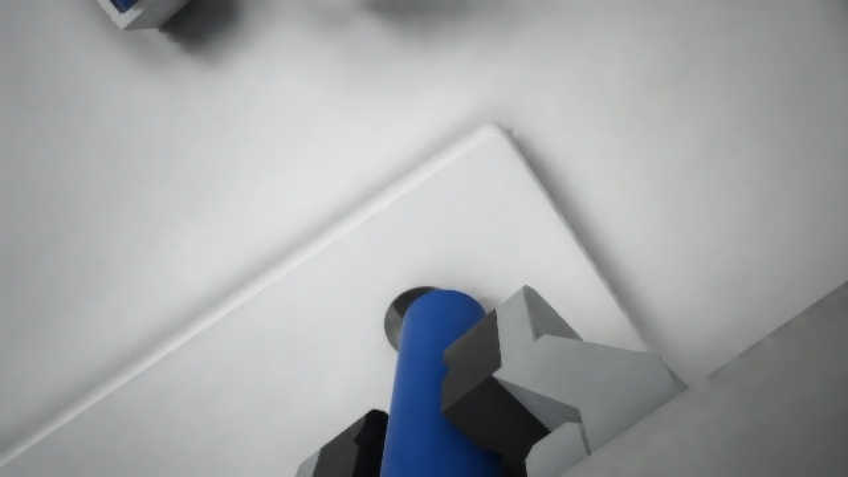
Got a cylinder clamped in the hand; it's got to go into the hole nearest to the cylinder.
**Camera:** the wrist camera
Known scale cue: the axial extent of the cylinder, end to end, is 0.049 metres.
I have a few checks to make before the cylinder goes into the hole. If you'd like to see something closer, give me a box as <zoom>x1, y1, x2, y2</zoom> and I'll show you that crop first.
<zoom>290, 167, 600, 477</zoom>
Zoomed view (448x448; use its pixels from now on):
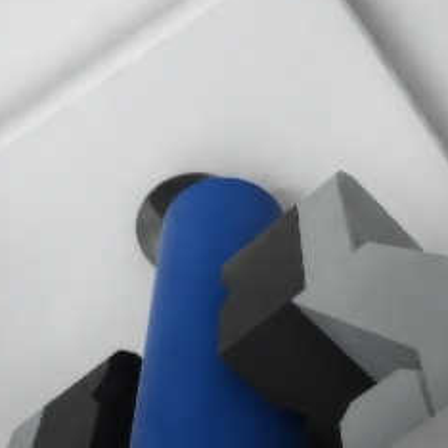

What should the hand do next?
Move the cylinder 3.3 mm left and 3.5 mm to the far side. Then push it straight in.
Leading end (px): (224, 232)
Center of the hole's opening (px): (199, 230)
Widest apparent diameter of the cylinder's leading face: 126 px
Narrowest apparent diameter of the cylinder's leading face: 110 px
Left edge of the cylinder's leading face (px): (162, 228)
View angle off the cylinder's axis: 29°
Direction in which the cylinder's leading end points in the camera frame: [0.04, -0.36, 0.93]
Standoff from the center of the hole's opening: 6.3 mm
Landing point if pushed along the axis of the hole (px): (225, 208)
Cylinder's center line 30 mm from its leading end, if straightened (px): (220, 386)
